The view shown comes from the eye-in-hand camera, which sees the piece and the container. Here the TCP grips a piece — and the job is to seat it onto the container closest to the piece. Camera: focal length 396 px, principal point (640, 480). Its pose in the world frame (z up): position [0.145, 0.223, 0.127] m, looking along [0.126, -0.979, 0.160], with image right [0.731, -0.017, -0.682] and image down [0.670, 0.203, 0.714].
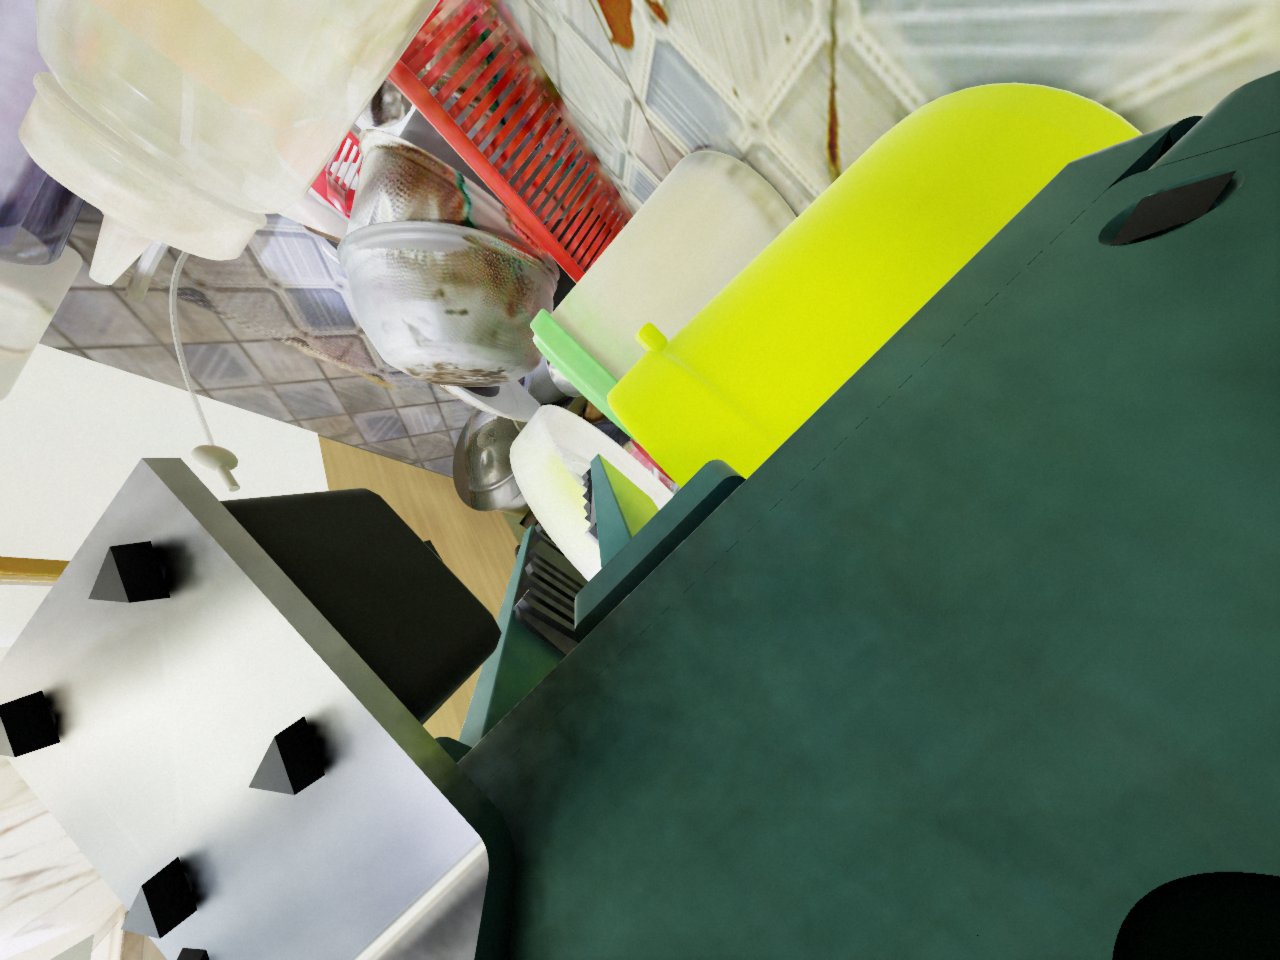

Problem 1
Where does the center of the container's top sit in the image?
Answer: (715, 501)
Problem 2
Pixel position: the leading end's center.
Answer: (658, 505)
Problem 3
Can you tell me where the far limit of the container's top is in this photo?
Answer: (717, 492)
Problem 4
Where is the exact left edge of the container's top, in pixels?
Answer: (612, 401)
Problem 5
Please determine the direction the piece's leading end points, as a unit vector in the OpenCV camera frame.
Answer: [0.69, -0.71, -0.17]
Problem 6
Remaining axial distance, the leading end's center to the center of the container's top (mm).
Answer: 19 mm
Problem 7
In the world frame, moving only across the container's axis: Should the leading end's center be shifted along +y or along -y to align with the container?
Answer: +y
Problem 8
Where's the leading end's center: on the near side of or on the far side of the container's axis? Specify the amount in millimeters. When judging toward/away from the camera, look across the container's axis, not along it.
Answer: Hard to tell from this view: probably between 13 mm to the near side and 8 mm to the far side. A closer look or another angle would help.
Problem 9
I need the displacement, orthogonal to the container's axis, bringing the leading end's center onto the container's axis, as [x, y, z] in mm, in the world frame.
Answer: [14.2, 8.7, 0.0]
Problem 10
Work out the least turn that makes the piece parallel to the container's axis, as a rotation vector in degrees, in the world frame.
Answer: [0, 0, 0]
